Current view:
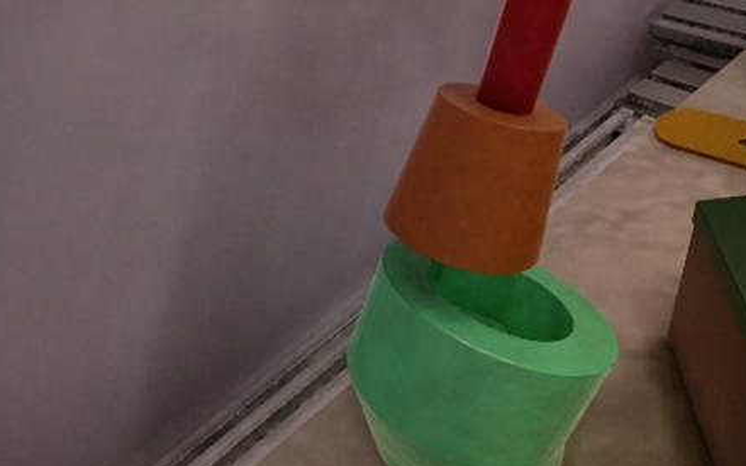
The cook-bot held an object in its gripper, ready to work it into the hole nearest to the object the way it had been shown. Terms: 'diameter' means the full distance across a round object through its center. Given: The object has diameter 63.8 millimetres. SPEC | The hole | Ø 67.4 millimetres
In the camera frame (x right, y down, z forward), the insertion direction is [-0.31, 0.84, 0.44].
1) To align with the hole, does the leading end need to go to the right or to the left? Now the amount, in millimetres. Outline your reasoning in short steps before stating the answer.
Leading end at x=460, y=231, hole at x=499, y=293
Gap along the axis ≈ 24.9 mm
Pushed straight in, it lands at x=438, y=283
Its miss has a component of 60.0 px to the left
Scale that way ≈ 2.39 px/mm
Offset = 60.0 / 2.39 = 25.1 mm
Answer: 25.1 mm right

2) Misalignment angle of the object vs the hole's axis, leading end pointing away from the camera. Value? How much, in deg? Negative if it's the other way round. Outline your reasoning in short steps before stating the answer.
If it were straight, the object would be seen about 70° from end-on
It's seen about 65° from end-on
Its tail end leans 70 - 65 = 5° nearer to the camera, so its leading end points further from the camera
Answer: 5

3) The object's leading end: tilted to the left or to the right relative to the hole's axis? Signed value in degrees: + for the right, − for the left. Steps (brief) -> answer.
Leading end at x=460, y=231
50 mm back along its center line: x=500, y=110
If it were straight, that would be at x=512, y=111
The difference has a component of 10.3 px to the left
At about 2.77 px/mm, that's 10.3 / 2.77 = 3.7 mm
Its tail end leans asin(3.7 / 50) = 4° that way, so its leading end points to the right
Answer: 4

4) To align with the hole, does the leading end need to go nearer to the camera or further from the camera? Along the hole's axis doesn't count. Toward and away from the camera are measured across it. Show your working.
Leading end at x=460, y=231, hole at x=499, y=293
Gap along the axis ≈ 24.9 mm
Pushed straight in, it lands at x=438, y=283
Its miss has a component of 15.2 px nearer to the camera
Scale that way ≈ 0.96 px/mm
Offset = 15.2 / 0.96 = 15.8 mm
Answer: Further

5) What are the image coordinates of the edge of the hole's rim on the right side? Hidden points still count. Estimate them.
x=574, y=326

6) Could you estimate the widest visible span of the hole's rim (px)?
160

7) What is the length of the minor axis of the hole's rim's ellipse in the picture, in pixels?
63
